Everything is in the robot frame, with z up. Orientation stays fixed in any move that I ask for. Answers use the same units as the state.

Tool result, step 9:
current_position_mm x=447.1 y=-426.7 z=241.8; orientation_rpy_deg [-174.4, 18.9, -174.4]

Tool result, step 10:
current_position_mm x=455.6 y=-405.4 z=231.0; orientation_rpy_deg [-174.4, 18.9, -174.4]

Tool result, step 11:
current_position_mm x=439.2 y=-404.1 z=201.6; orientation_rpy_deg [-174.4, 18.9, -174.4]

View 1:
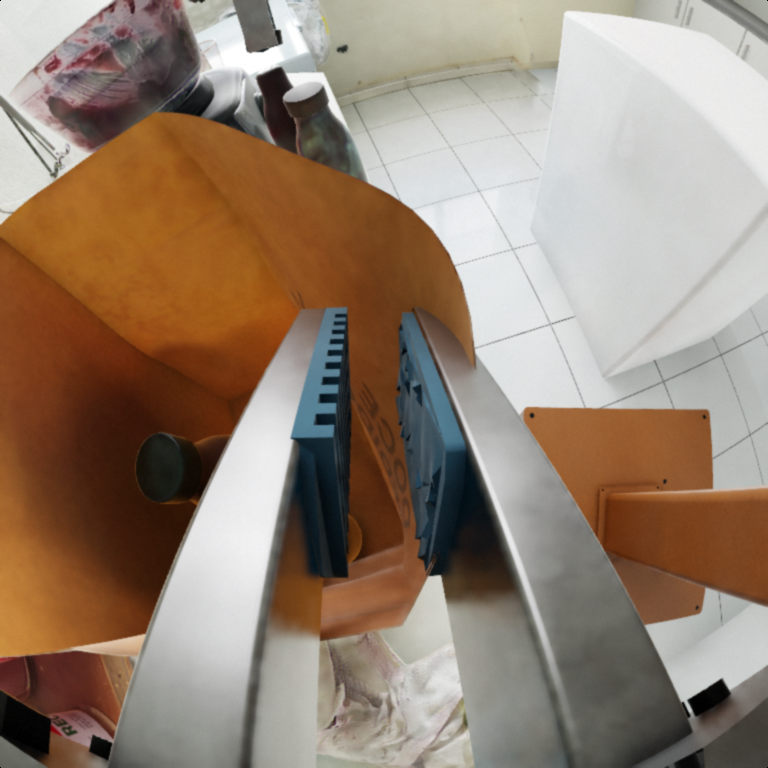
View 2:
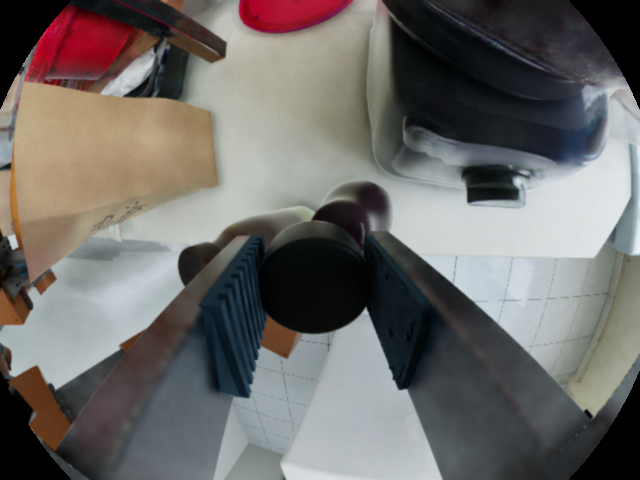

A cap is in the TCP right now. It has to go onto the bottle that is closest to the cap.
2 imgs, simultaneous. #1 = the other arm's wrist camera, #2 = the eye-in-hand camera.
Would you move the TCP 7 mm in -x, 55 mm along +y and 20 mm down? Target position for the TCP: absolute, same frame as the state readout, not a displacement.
x=432.2 y=-349.1 z=181.6
